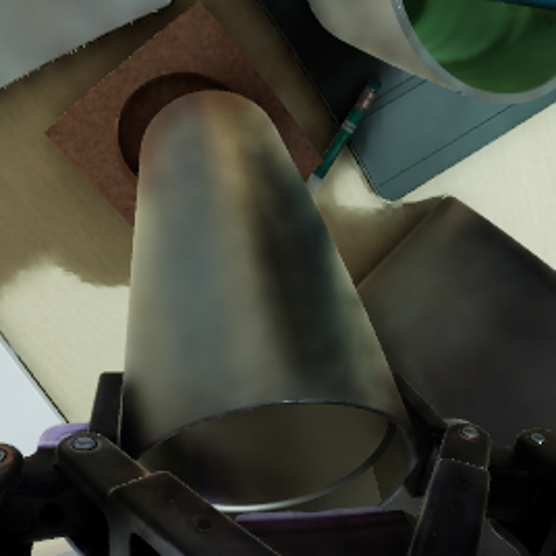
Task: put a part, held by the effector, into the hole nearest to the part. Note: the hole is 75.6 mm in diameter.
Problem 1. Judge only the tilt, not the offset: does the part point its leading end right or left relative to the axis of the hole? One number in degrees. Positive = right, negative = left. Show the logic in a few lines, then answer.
Leading end at (210,154)
50 mm back along its center line: (220,204)
If it were straight, that would be at (215,184)
The difference has a component of 6.5 px right
At about 2.28 px/mm, that's 6.5 / 2.28 = 2.9 mm
Its back end leans asin(2.9 / 50) = 3° that way, so its leading end points left
Final answer: -3

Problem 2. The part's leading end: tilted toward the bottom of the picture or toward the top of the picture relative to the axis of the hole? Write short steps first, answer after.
Leading end at (210,154)
50 mm back along its center line: (220,204)
If it were straight, that would be at (215,184)
The difference has a component of 20.7 px toward the bottom of the picture
At about 2.15 px/mm, that's 20.7 / 2.15 = 9.6 mm
Its back end leans asin(9.6 / 50) = 11° that way, so its leading end points toward the top of the picture
Final answer: Up

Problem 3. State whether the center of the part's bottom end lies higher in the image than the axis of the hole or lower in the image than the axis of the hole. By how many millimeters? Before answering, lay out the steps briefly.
Leading end at (210,154), hole at (183,141)
Gap along the axis ≈ 13.1 mm
Pushed straight in, it lands at (209,148)
Its miss has a component of 6.2 px toward the bottom of the picture
Scale that way ≈ 1.78 px/mm
Offset = 6.2 / 1.78 = 3.5 mm
Final answer: 3.5 mm lower
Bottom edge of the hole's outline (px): (182,206)
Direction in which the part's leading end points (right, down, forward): [0.00, -0.66, 0.75]
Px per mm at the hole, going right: 1.9
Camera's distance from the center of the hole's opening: 29.9 cm
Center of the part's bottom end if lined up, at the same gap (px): (183,147)
